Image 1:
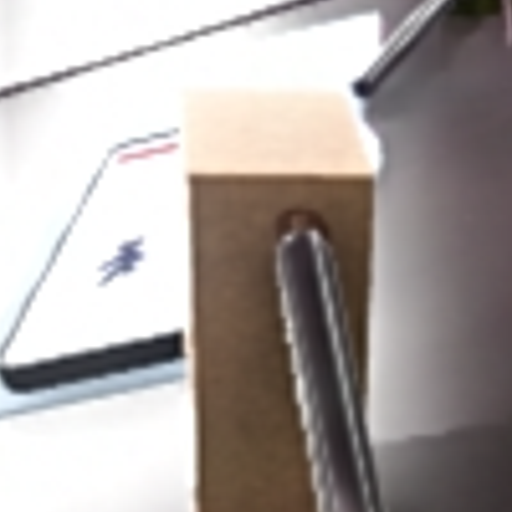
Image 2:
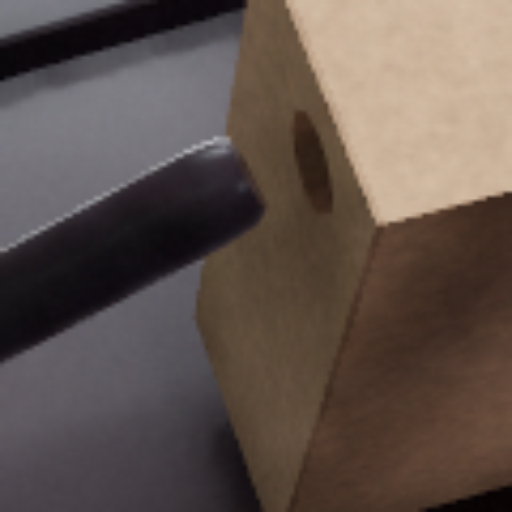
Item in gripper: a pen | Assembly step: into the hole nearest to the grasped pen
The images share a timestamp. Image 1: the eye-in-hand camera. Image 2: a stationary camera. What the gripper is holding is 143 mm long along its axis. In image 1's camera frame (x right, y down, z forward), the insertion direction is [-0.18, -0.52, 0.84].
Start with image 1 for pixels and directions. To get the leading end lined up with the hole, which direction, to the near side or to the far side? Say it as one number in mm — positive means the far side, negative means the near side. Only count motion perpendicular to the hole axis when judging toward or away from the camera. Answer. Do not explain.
0.7
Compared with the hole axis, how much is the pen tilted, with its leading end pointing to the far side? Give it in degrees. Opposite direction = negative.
-24
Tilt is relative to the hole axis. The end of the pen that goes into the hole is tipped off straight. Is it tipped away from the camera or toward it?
toward
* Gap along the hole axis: 5.9 mm
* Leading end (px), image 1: (302, 246)
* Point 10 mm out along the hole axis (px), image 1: (305, 259)
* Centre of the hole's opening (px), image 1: (300, 236)
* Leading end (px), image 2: (248, 175)
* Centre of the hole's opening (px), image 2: (312, 164)
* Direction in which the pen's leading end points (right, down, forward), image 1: [-0.20, -0.82, 0.54]
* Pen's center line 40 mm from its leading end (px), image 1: (339, 444)
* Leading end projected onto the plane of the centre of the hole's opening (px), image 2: (312, 159)
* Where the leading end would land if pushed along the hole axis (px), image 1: (299, 233)
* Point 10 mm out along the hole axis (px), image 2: (203, 192)
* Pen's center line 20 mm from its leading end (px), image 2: (48, 281)
